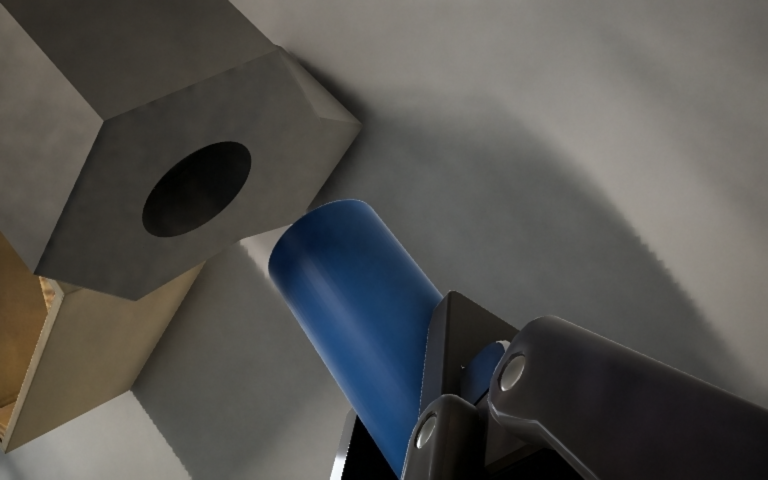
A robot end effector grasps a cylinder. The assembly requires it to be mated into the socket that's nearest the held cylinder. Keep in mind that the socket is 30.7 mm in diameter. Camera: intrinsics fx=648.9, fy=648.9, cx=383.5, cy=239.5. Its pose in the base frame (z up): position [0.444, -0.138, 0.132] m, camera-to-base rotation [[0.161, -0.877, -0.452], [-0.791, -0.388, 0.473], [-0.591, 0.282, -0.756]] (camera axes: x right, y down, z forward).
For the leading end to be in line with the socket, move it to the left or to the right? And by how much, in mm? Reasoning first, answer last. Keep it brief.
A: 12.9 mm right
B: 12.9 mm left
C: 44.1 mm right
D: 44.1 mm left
Leading end at [321, 242], socket at [199, 191]
Gap along the axis ≈ 29.5 mm
Pushed straight in, it lands at [244, 160]
Its miss has a component of 53.4 px to the right
Scale that way ≈ 4.13 px/mm
Offset = 53.4 / 4.13 = 12.9 mm
So: B

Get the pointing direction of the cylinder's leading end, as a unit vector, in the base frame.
[0.30, 0.92, -0.24]

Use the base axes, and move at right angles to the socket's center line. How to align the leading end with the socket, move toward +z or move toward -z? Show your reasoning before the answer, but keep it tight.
Move to the right ≈ -12.9 mm, along [0.65, -0.26, -0.71]
Move away from the viewer ≈ -3.1 mm, along [-0.66, 0.26, -0.71]
z: -12.9 × -0.71 + -3.1 × -0.71 = 11.4 mm
So: +z

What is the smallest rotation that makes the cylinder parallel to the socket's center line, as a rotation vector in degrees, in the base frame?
[13, -5, -4]

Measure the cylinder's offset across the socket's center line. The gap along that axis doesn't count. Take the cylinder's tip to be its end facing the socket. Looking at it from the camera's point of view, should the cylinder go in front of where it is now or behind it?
front

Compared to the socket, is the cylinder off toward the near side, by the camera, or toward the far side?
Toward the far side, 3.1 mm.

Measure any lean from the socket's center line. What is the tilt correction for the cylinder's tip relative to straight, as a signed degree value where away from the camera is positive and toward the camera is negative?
-12°

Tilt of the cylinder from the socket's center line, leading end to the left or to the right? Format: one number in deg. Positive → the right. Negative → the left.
+7

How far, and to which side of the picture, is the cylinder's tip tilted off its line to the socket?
7° to the right

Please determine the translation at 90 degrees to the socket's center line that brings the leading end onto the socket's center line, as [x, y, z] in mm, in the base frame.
[-6.4, 2.6, 11.4]

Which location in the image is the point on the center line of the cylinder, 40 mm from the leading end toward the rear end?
[418, 377]

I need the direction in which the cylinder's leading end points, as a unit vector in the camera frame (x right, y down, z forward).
[-0.54, -0.69, 0.48]

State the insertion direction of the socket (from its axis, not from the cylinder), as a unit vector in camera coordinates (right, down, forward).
[-0.67, -0.69, 0.27]

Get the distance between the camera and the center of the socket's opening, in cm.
16.3 cm

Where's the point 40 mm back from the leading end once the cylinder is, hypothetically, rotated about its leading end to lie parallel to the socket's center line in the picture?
[440, 368]

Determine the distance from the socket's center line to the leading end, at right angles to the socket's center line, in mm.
13.3 mm
